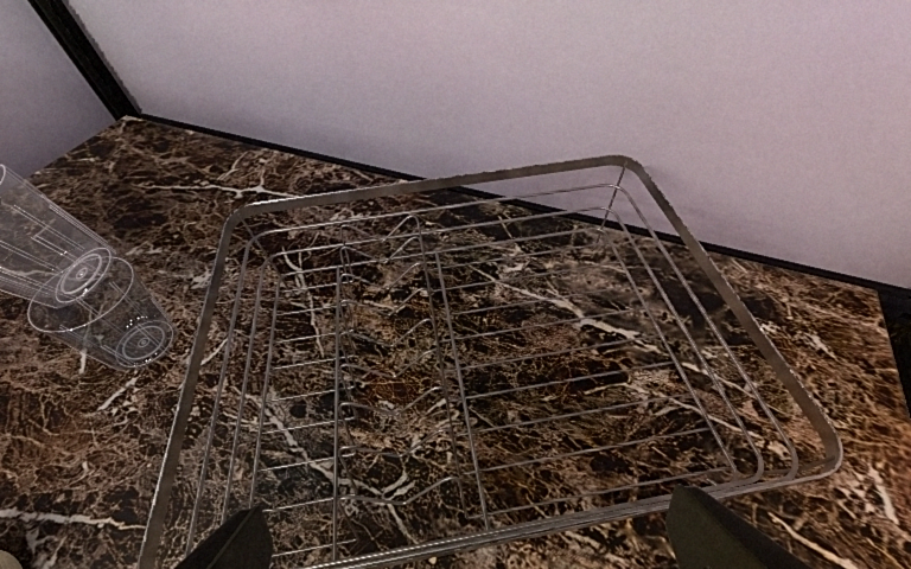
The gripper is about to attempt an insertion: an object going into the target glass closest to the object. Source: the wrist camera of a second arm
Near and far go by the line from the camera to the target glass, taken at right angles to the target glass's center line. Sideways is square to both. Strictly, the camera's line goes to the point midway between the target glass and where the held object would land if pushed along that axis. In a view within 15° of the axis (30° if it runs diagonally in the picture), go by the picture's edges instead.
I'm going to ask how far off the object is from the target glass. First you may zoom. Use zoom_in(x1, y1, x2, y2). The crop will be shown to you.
zoom_in(0, 110, 280, 390)
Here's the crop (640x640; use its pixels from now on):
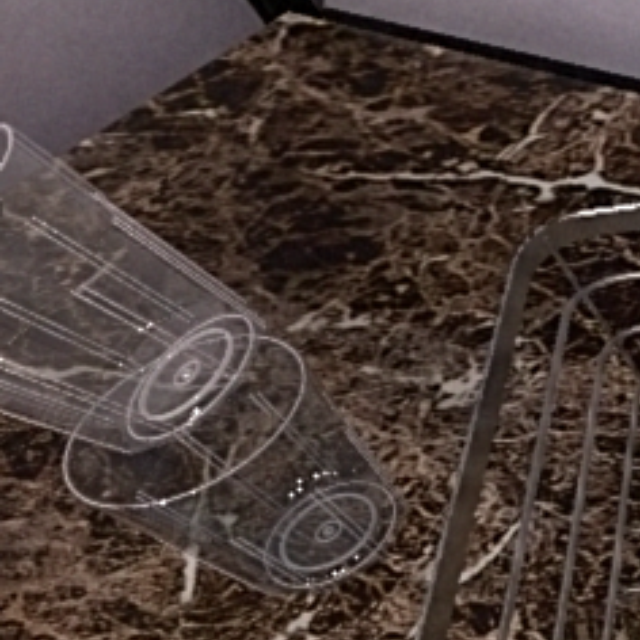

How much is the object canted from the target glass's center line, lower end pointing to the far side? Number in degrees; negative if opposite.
-10

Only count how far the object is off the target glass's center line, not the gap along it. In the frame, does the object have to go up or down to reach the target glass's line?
It has to go down in the frame.

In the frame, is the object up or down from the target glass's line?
It's up from the line in the frame.
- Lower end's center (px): [191, 375]
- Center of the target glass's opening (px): [187, 415]
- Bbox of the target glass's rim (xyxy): [68, 338, 301, 504]
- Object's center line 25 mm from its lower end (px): [120, 339]
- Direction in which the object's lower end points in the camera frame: [0.31, 0.50, 0.81]
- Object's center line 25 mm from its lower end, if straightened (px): [140, 331]
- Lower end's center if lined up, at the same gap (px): [161, 394]
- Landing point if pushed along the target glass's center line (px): [217, 397]
